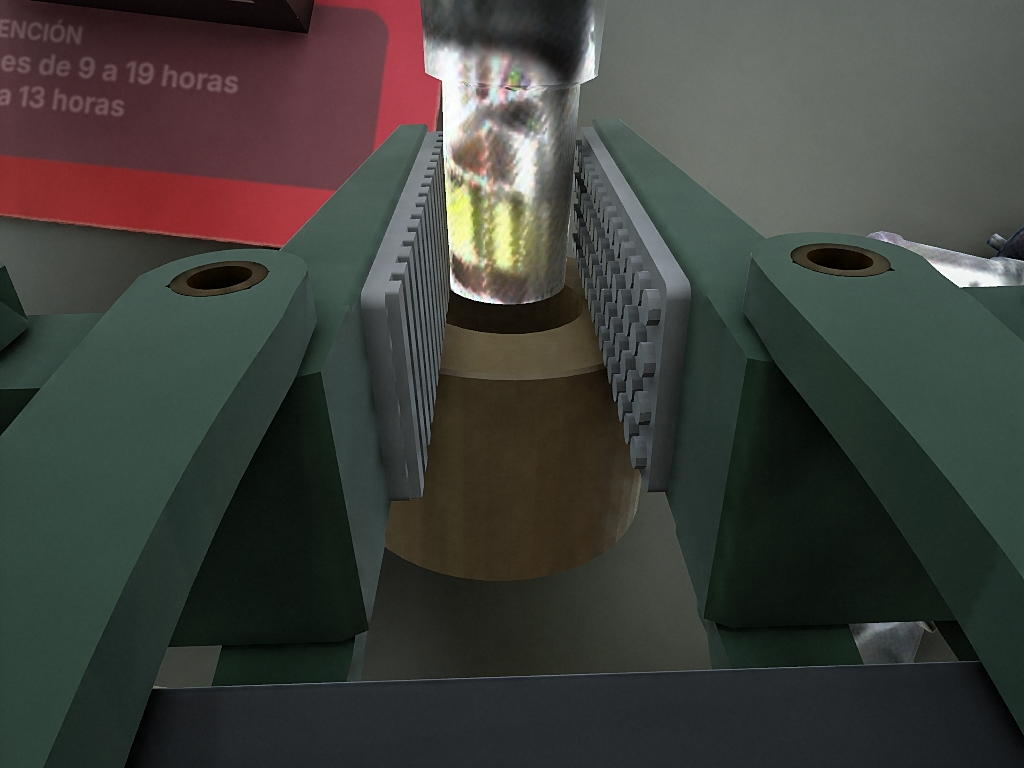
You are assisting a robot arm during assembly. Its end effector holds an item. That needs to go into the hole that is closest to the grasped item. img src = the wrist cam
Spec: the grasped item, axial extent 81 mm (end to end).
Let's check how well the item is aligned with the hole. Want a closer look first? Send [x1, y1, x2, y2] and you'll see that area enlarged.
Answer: [320, 0, 860, 540]
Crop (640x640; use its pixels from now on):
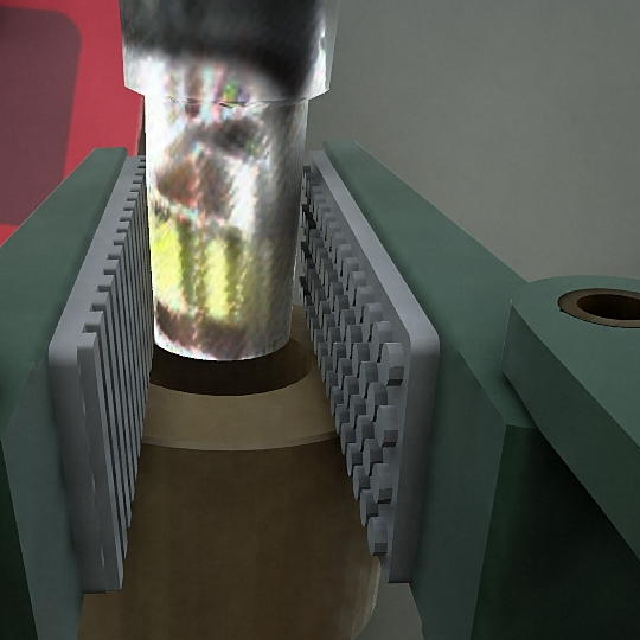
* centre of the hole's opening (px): [216, 354]

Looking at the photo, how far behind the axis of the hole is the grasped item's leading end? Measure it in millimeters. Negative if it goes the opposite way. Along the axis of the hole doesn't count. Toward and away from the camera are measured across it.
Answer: 6.3

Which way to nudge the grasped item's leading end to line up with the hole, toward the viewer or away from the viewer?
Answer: toward
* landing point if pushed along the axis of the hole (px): [219, 338]
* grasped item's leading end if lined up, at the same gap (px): [216, 348]

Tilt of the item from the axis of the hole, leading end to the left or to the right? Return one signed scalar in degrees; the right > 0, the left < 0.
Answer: 0.6

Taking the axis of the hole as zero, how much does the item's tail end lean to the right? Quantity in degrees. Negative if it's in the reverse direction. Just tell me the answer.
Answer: -0.6
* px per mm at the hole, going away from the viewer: 2.7
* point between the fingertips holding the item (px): [227, 235]
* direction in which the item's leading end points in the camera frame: [-0.03, 0.87, 0.50]

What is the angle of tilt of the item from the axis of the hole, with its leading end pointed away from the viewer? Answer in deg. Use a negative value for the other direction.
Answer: 0.9
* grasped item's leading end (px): [219, 332]
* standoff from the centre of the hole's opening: 0.9 mm

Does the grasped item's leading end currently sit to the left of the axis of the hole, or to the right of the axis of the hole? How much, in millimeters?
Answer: right, 0.4 mm

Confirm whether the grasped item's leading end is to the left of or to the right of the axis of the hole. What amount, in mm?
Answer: right, 0.4 mm
